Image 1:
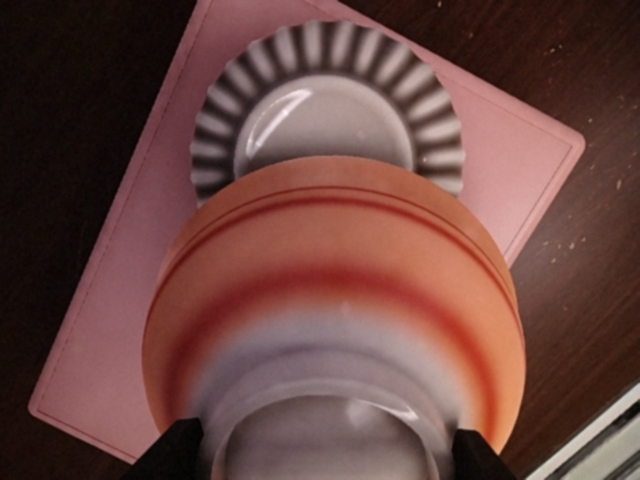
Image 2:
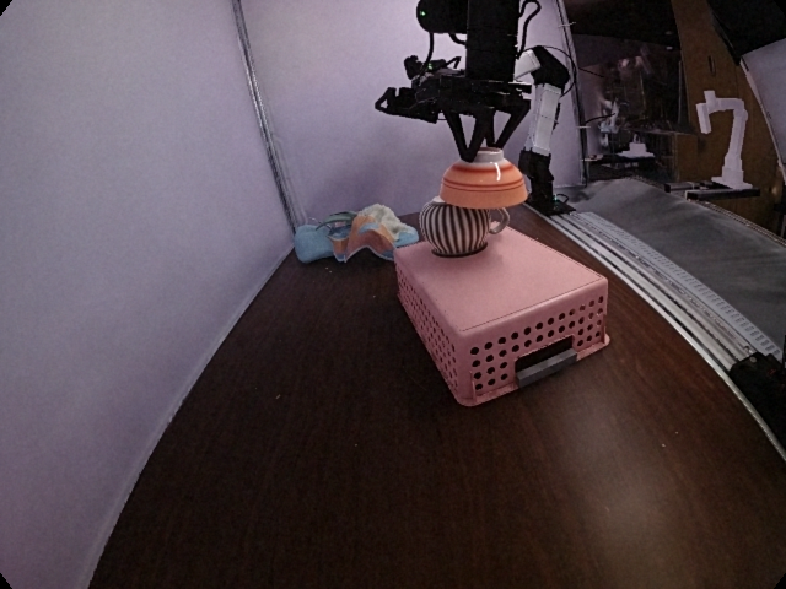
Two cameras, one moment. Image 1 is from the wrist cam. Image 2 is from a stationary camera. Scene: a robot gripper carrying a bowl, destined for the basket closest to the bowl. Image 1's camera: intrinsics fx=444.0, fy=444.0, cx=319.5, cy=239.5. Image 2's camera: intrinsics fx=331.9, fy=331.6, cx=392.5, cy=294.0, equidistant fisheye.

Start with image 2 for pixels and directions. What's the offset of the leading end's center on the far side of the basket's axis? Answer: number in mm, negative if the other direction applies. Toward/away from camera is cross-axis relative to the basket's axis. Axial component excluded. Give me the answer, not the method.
+28.8
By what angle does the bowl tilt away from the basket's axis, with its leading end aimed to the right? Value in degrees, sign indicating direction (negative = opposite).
-6
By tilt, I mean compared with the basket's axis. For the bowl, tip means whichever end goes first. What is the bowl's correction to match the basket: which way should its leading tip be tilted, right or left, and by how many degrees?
Right, 6 degrees
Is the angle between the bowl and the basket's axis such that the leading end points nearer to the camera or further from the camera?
further
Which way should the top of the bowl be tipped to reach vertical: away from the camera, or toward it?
away
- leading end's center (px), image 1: [331, 335]
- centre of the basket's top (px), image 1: [280, 290]
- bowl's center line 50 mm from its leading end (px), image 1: [325, 455]
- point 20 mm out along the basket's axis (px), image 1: [274, 303]
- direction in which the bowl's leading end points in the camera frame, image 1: [0.05, -0.32, 0.95]
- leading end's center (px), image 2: [483, 194]
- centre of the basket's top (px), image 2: [484, 259]
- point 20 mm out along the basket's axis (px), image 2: [482, 245]
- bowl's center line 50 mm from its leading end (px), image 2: [482, 156]
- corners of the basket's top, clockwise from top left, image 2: [393, 249], [496, 220], [608, 278], [458, 335]
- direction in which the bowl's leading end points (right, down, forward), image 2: [0.12, 0.82, 0.56]
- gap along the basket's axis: 80.3 mm
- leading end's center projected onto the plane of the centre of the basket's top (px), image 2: [490, 250]
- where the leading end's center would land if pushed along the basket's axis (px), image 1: [336, 271]
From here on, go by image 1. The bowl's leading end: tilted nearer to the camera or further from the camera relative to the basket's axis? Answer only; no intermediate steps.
nearer
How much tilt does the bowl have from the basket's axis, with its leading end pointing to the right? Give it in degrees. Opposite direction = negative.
-2
